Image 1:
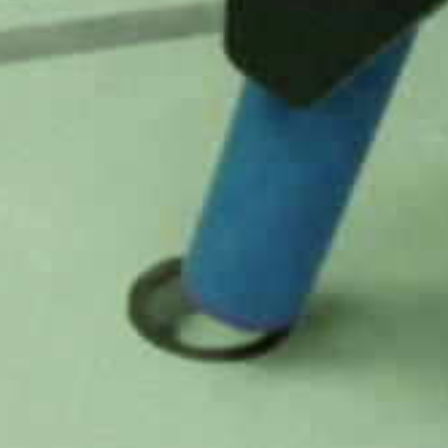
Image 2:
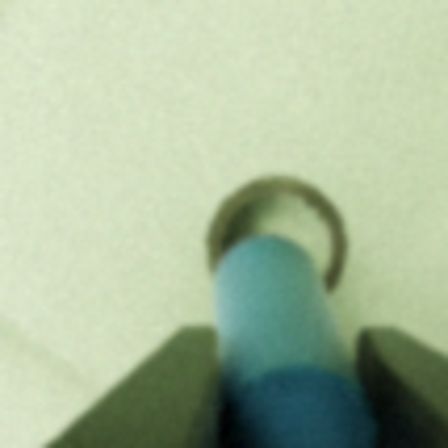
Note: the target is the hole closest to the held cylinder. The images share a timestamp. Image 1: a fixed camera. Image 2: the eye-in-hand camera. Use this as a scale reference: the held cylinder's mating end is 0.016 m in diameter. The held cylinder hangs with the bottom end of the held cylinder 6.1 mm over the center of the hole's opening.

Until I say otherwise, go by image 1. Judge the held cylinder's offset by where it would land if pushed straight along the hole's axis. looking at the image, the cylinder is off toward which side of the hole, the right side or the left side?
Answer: the right side
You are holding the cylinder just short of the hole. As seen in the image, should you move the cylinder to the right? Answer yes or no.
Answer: No
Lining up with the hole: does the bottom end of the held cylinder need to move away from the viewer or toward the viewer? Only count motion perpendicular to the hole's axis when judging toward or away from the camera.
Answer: Away
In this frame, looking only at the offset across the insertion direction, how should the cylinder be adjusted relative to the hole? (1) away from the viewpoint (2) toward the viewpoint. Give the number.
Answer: 1
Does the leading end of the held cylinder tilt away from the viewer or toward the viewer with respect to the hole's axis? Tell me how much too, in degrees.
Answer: 6 deg away
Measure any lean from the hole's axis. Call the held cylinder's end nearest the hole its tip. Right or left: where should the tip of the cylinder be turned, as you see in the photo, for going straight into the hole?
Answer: right
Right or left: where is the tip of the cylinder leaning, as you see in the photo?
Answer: left
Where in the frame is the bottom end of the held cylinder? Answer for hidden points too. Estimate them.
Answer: (243, 286)
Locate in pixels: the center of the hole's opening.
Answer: (213, 304)
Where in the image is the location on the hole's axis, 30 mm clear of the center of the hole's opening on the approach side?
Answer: (224, 96)
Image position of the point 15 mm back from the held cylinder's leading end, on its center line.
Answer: (277, 193)
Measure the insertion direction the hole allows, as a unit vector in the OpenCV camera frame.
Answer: [-0.06, 0.92, 0.40]
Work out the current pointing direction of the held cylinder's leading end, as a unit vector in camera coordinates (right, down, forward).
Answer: [-0.27, 0.84, 0.47]
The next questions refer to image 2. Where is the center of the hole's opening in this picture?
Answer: (276, 249)
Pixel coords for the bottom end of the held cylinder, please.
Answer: (266, 285)
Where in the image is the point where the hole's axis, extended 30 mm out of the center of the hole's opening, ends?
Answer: (288, 258)
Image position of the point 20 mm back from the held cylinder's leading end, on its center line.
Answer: (276, 333)
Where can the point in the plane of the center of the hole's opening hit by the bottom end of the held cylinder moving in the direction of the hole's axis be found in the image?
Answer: (264, 282)
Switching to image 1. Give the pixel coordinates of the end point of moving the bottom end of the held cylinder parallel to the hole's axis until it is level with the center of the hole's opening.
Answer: (240, 326)
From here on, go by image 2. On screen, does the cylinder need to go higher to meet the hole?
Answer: Yes
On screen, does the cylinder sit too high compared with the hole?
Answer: No
